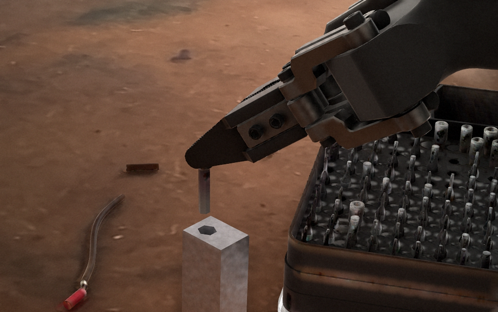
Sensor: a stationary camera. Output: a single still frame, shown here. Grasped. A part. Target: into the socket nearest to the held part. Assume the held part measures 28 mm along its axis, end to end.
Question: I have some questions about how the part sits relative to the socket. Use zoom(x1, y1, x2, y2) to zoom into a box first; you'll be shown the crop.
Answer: zoom(140, 150, 250, 260)
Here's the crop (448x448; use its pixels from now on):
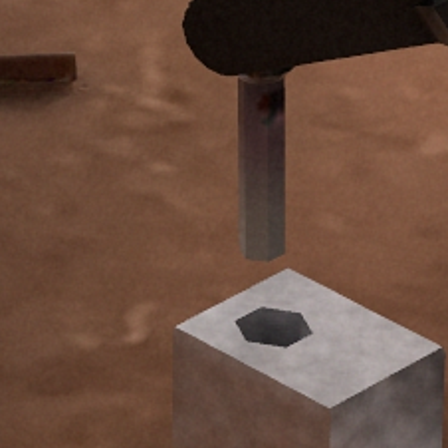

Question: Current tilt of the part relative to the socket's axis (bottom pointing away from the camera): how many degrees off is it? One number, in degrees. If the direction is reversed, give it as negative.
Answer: -2

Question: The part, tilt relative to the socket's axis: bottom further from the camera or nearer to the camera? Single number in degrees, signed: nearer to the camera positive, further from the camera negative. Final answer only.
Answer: 2

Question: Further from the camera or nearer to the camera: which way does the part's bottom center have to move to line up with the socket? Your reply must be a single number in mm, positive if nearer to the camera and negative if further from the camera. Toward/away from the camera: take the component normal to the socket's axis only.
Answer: 1.6

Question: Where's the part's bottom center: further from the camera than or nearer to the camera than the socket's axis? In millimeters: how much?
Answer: 1.6 mm further

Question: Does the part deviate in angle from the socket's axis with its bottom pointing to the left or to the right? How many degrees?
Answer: 1 degree right
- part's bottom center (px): (262, 250)
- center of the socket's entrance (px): (273, 327)
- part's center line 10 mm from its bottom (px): (261, 158)
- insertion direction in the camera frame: [-0.03, 0.88, 0.47]
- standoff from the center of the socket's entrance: 7.6 mm
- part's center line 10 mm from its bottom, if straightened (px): (263, 160)
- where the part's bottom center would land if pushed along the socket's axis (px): (260, 318)
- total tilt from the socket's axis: 2 degrees
